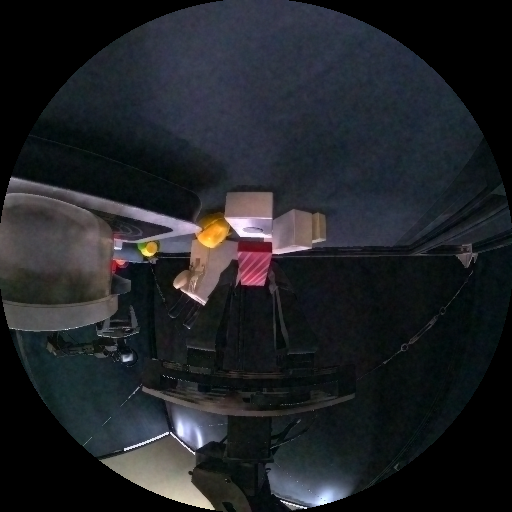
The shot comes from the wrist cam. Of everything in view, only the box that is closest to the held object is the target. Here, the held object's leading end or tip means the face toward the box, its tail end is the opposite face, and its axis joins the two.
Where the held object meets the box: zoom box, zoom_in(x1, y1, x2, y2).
zoom_in(190, 200, 290, 300)
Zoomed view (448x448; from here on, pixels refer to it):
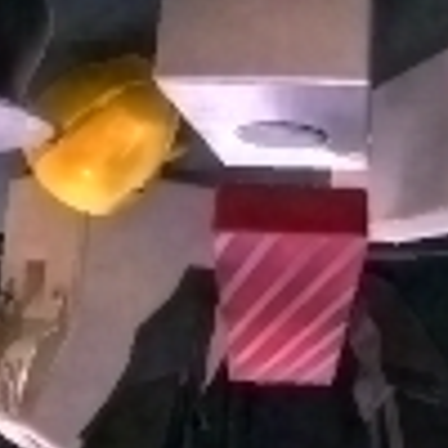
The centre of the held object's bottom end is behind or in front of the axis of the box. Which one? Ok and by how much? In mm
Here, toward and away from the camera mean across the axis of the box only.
Unclear from this view: probably between 8 mm in front and 9 mm behind. I'd look again from closer, or from another side.
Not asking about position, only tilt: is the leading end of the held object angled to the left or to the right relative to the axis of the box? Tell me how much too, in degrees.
0.8° left
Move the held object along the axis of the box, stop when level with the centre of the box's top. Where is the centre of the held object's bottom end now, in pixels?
x=292, y=142
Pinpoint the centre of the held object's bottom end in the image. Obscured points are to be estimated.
x=286, y=282
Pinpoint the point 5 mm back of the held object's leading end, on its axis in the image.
x=285, y=305
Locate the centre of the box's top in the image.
x=282, y=138
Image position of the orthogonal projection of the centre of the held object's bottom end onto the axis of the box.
x=274, y=281
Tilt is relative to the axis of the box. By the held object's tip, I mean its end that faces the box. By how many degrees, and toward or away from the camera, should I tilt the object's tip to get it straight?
21.9 degrees, toward the camera.
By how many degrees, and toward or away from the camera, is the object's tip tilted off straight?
21.9 degrees, away from the camera.
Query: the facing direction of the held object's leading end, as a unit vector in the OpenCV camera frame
[0.02, -0.89, 0.46]
